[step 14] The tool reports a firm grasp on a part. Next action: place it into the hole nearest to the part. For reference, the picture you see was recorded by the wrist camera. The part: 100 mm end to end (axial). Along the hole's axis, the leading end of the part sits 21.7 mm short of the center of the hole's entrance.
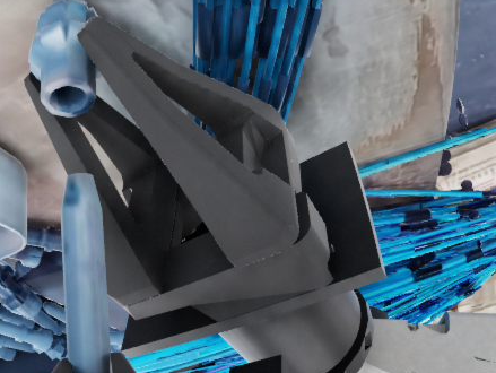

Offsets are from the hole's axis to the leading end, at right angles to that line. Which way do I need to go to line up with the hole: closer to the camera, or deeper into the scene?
Closer to the camera.
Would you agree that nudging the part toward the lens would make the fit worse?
No
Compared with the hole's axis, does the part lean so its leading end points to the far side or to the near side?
near side
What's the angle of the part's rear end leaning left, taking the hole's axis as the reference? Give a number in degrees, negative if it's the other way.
-1
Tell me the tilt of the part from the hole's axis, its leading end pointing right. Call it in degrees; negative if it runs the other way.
-1
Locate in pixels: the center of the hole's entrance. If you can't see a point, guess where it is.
(68, 99)
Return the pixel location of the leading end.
(79, 176)
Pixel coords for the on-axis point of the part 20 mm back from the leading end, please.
(83, 254)
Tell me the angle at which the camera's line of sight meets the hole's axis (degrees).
45
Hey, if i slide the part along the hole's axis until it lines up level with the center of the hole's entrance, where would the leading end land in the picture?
(77, 114)
